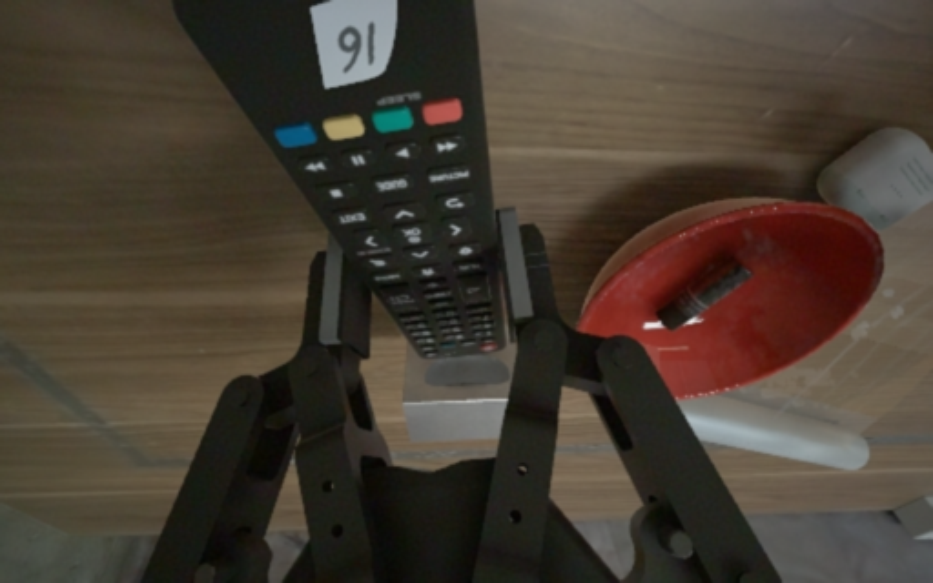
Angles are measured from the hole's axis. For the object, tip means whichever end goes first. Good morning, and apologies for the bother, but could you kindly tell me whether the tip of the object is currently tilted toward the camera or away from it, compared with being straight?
Away
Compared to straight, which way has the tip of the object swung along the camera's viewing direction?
Away from the camera
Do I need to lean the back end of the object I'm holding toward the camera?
No.
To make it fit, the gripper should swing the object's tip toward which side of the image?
Left
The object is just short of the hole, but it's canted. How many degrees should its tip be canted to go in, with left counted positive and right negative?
+7.2°
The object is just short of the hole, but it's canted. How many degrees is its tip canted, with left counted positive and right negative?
-7.2°
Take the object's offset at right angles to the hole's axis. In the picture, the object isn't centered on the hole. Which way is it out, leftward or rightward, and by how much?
Leftward, 1.9 mm
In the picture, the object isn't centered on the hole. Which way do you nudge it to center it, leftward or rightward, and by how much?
Rightward, 1.9 mm
